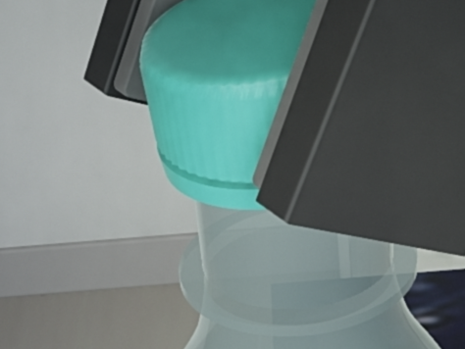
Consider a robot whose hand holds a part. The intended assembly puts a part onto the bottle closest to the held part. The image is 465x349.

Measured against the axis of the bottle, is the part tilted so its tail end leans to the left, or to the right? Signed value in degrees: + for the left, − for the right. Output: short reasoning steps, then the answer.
Lower end at x=290, y=138
10 mm back along its center line: x=276, y=69
If it were straight, that would be at x=284, y=67
The difference has a component of 8.6 px to the left
At about 8.03 px/mm, that's 8.6 / 8.03 = 1.1 mm
Its tail end leans asin(1.1 / 10) = 6° that way, so its lower end points to the right
Answer: 6
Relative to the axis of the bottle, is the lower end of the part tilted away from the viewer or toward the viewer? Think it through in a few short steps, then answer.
If it were straight, the part would be seen about 63° from end-on
It's seen about 61° from end-on
Its tail end leans 63 - 61 = 2° toward the viewer, so its lower end points away from the viewer
Answer: Away
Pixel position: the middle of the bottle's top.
x=297, y=255
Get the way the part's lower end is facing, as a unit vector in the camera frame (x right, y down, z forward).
[0.15, 0.81, 0.56]
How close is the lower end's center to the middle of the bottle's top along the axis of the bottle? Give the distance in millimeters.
17.2 mm
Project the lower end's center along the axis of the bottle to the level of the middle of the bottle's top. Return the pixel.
x=299, y=252
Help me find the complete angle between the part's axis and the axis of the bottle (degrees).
6 degrees
